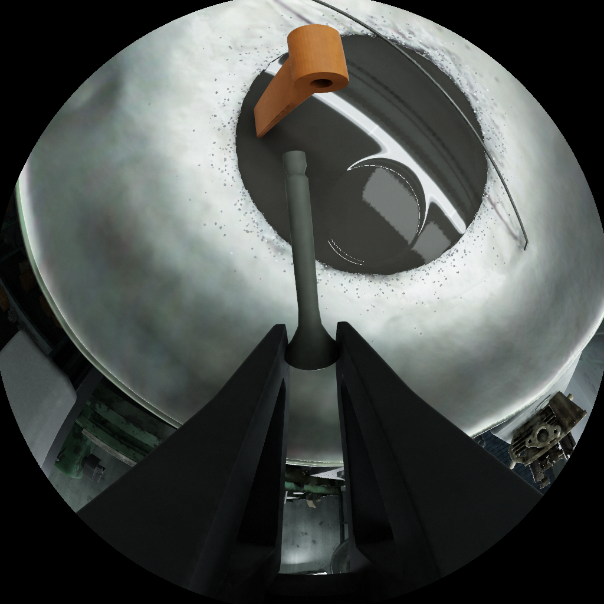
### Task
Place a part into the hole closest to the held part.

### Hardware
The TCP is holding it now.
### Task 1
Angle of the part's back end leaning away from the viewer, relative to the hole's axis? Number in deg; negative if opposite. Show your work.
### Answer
If it were straight, the part would be seen about 81° from end-on
It's seen about 73° from end-on
Its back end leans 81 - 73 = 8° toward the viewer, so its leading end points away from the viewer
Final answer: -8
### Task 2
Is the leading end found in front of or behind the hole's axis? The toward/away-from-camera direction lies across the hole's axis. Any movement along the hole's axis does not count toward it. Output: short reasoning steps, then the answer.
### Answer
Leading end at [293, 154], hole at [321, 83]
Gap along the axis ≈ 22.2 mm
Pushed straight in, it lands at [283, 70]
Its miss has a component of 16.6 px toward the viewer
Scale that way ≈ 1.69 px/mm
Offset = 16.6 / 1.69 = 9.8 mm
Final answer: in front
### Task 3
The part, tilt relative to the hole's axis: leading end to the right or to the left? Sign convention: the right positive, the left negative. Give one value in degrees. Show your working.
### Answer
Leading end at [293, 154]
30 mm back along its center line: [306, 284]
If it were straight, that would be at [306, 277]
The difference has a component of 0.5 px to the right
At about 4.12 px/mm, that's 0.5 / 4.12 = 0.1 mm
Its back end leans asin(0.1 / 30) = 0° that way
Final answer: 0
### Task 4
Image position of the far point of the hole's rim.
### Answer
[321, 87]
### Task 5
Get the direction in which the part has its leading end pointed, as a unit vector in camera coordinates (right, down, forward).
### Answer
[-0.09, -0.92, -0.38]
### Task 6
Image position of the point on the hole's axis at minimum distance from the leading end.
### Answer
[329, 156]
